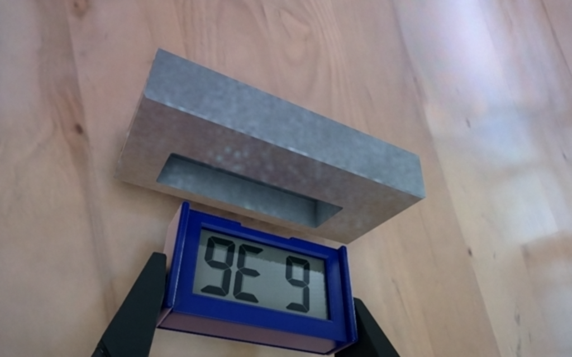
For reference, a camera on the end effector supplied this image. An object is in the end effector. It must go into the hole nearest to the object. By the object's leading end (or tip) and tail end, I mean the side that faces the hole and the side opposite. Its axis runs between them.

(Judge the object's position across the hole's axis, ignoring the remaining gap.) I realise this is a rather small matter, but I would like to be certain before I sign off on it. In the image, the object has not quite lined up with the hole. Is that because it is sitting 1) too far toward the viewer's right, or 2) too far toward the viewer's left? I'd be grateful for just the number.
1
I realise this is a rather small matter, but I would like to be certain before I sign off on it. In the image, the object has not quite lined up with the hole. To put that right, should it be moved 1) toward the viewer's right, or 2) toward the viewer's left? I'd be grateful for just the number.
2
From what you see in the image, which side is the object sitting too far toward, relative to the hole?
The right
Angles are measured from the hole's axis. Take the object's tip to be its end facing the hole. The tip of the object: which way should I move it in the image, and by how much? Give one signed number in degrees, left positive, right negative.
-2°
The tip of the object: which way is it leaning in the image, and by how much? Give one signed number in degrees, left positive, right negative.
2°
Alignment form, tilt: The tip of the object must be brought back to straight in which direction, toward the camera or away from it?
The tip must be brought back 6° toward the camera.
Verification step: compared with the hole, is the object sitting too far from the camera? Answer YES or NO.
YES
